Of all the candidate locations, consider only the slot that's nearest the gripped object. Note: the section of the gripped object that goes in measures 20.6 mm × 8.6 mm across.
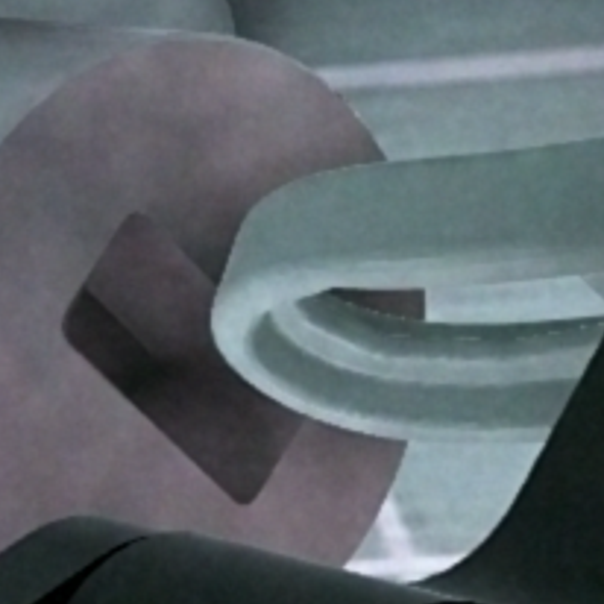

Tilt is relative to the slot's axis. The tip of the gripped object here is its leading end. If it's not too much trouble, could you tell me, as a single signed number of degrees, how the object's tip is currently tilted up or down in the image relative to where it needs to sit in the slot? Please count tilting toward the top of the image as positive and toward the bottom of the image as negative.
-13°

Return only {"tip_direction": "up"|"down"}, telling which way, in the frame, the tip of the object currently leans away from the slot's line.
{"tip_direction": "down"}

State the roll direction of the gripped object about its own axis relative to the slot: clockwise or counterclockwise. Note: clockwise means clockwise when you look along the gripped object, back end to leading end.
counterclockwise

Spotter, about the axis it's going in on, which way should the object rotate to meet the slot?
Clockwise

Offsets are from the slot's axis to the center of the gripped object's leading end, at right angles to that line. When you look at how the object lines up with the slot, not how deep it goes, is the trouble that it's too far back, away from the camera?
Yes

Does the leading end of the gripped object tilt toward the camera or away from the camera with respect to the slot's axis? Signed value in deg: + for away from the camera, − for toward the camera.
-7

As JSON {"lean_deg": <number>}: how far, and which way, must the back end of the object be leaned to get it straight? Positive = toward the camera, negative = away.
{"lean_deg": 7}
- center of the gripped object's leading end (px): [248, 322]
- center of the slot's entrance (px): [193, 362]
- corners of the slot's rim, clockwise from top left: [136, 202], [321, 395], [246, 513], [50, 325]
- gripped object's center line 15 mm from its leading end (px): [428, 305]
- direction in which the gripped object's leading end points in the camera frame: [-0.83, 0.09, 0.55]
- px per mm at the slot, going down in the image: 15.0
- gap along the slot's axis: 3 mm
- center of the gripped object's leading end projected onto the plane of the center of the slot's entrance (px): [216, 316]
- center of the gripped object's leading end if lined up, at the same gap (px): [224, 369]
